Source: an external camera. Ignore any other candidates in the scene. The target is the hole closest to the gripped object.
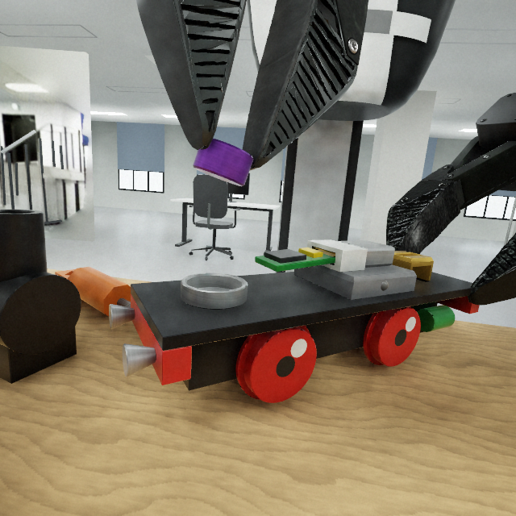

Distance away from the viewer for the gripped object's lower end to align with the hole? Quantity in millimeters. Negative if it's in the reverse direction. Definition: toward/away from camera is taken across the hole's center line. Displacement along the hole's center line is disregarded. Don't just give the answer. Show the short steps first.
Leading end at (218, 177), hole at (214, 281)
Gap along the axis ≈ 35.4 mm
Pushed straight in, it lands at (213, 279)
Its miss has a component of 1.6 px away from the viewer
Scale that way ≈ 0.81 px/mm
Offset = 1.6 / 0.81 = 2.0 mm
So: -2.0
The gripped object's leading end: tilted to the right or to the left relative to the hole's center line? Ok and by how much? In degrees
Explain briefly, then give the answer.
Leading end at (218, 177)
10 mm back along its center line: (228, 147)
If it were straight, that would be at (219, 145)
The difference has a component of 8.8 px to the right
At about 3.09 px/mm, that's 8.8 / 3.09 = 2.8 mm
Its back end leans asin(2.8 / 10) = 16° that way, so its leading end points to the left
So: left, 16 degrees
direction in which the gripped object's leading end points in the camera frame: [-0.34, 0.93, 0.13]
